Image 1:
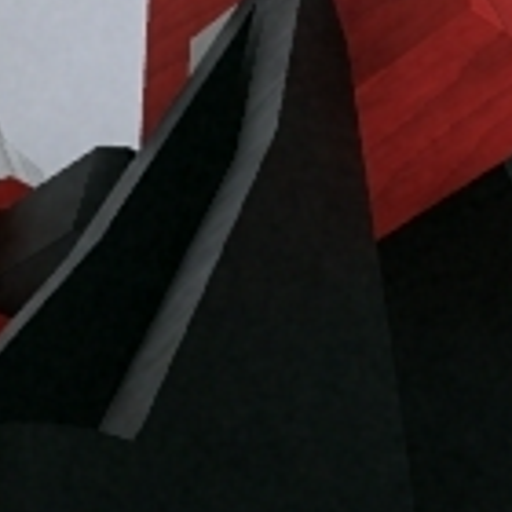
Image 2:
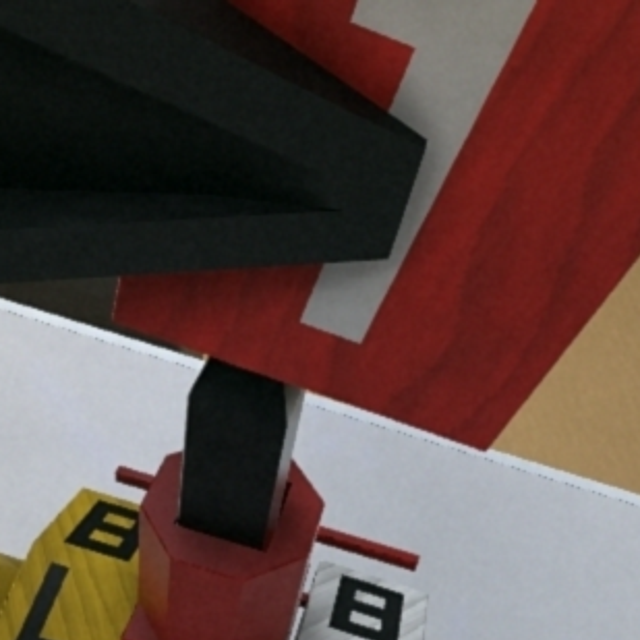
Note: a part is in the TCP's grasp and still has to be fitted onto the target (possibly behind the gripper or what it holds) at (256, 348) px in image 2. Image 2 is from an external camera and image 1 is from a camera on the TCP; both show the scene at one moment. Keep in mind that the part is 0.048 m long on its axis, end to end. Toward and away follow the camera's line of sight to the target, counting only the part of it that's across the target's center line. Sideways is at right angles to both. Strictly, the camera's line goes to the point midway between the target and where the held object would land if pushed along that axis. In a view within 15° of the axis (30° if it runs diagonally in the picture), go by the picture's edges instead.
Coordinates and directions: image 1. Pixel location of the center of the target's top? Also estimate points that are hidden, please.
[153, 194]

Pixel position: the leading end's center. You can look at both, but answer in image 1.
[206, 133]

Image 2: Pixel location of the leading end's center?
[318, 328]

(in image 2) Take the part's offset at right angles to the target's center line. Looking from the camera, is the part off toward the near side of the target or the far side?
Near side

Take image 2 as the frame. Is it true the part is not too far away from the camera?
Yes

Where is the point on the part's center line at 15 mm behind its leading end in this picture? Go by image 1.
[294, 68]

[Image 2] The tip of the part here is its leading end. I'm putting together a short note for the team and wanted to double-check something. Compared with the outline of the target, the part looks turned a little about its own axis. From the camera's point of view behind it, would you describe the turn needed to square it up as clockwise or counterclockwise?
Clockwise

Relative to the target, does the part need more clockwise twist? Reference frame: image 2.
Yes.

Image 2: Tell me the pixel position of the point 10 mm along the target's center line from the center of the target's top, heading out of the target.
[267, 276]

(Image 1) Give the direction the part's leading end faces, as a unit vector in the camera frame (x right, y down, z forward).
[-0.72, 0.50, 0.48]

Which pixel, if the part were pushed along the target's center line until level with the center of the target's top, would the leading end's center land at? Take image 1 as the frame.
[175, 153]

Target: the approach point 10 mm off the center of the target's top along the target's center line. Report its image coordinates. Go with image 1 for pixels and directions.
[204, 162]

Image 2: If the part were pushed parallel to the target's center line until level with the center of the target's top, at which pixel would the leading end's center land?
[308, 372]

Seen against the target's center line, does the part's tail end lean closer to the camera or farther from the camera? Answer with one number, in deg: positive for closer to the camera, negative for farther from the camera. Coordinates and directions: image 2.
+4.4

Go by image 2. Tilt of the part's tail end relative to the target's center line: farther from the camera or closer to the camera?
closer

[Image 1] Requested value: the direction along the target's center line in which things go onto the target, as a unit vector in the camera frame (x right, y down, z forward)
[-0.68, 0.40, 0.62]

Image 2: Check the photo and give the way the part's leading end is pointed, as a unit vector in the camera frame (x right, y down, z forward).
[-0.29, 0.59, 0.76]

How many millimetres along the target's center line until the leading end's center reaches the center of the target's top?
6.3 mm

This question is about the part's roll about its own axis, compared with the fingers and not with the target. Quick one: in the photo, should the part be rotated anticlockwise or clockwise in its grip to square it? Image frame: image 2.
It should be rotated clockwise in its grip.

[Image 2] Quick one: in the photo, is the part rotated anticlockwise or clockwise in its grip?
It's rotated anticlockwise in its grip.

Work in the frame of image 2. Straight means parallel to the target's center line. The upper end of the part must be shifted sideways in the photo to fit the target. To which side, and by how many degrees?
Left, 9.0°

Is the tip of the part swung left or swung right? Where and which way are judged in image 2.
It's swung left.

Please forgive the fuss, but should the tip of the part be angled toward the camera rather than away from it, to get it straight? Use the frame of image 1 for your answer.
No

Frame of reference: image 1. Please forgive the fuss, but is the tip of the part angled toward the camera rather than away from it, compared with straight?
Yes
